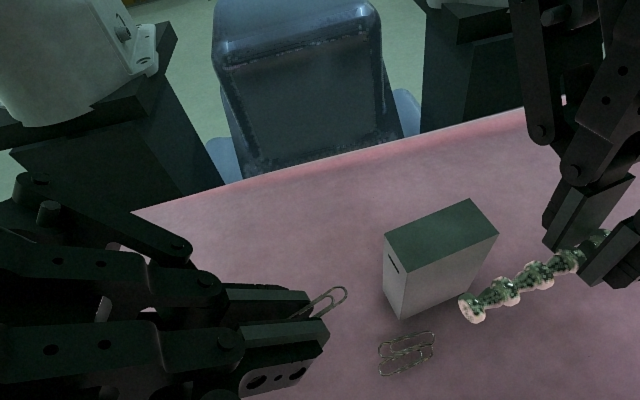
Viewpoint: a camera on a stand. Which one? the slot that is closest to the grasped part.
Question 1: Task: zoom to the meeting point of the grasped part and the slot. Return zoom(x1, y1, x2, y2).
zoom(250, 210, 440, 400)
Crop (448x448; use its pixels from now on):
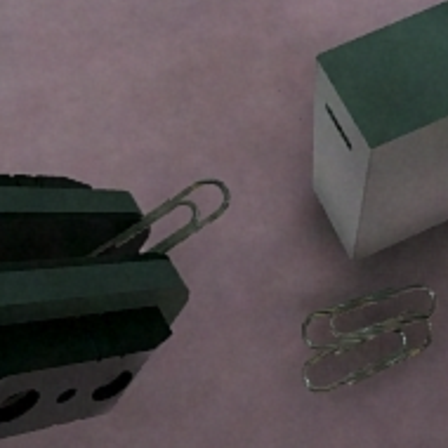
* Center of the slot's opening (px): [338, 126]
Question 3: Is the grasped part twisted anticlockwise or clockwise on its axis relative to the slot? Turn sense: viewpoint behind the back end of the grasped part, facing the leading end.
Anticlockwise
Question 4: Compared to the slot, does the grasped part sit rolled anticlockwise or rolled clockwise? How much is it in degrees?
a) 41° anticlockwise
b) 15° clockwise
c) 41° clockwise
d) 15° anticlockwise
d
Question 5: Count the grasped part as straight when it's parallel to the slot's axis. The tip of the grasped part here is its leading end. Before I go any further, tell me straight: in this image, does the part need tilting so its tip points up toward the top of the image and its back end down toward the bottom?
No
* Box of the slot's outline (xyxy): [325, 103, 351, 151]
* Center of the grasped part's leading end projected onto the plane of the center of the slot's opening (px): [350, 133]
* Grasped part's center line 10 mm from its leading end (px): [175, 220]
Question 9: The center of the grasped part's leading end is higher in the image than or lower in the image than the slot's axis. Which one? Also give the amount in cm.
0.17 cm lower
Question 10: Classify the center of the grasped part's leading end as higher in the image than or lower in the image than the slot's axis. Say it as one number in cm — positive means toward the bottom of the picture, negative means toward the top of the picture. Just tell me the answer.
+0.17
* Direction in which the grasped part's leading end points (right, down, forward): [0.85, -0.50, 0.18]
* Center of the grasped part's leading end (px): [226, 186]
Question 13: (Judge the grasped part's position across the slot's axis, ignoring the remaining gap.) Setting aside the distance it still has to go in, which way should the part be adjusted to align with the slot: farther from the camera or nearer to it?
Farther
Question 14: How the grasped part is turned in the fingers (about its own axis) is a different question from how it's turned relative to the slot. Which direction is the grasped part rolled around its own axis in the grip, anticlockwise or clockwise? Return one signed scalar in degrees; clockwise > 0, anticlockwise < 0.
-5
